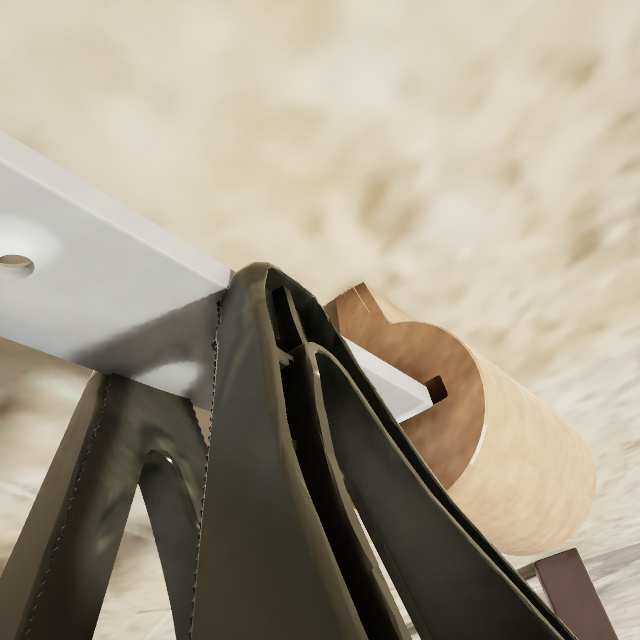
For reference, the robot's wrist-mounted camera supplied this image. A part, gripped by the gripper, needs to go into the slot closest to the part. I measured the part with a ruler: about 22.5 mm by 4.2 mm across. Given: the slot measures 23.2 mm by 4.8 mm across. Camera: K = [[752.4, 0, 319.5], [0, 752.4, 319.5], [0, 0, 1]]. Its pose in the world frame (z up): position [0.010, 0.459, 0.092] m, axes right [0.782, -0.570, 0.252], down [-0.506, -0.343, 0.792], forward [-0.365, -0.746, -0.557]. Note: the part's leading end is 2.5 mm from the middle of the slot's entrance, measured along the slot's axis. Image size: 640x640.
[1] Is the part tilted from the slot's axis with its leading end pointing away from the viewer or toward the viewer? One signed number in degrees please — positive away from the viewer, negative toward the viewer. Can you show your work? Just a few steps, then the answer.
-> If it were straight, the part would be seen about 34° from end-on
It's seen about 32° from end-on
Its rear end leans 34 - 32 = 2° toward the viewer, so its leading end points away from the viewer
Answer: 2

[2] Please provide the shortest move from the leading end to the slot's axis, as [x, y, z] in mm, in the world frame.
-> [2.1, 0.0, -1.4]

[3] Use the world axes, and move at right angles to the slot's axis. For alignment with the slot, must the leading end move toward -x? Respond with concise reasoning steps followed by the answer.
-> Move toward the bottom of the picture ≈ -2.5 mm, along [-0.77, 0.00, 0.64]
Move away from the viewer ≈ -0.3 mm, along [-0.64, 0.00, -0.77]
x: -2.5 × -0.77 + -0.3 × -0.64 = 2.1 mm
Answer: no

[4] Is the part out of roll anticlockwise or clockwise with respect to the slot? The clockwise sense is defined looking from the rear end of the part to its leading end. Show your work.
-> Across its leading end, its midline runs from [330, 446] to [431, 396]
Matched to the slot, that would run from [330, 448] to [430, 394]
So it's rolled about 2° clockwise
Answer: clockwise

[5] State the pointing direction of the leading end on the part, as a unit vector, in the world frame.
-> [-0.03, -1.00, -0.04]

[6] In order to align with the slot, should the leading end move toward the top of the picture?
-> yes

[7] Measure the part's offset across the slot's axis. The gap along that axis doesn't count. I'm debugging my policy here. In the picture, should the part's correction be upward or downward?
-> Upward

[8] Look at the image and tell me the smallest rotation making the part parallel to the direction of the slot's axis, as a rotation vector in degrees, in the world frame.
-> [-2, 0, 2]
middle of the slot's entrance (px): [392, 414]
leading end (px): [379, 422]
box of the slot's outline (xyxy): [340, 374, 448, 452]
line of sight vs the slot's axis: 33°
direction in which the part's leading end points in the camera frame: [0.54, 0.33, 0.77]
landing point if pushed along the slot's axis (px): [385, 425]
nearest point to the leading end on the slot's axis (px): [386, 410]
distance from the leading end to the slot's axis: 2.5 mm
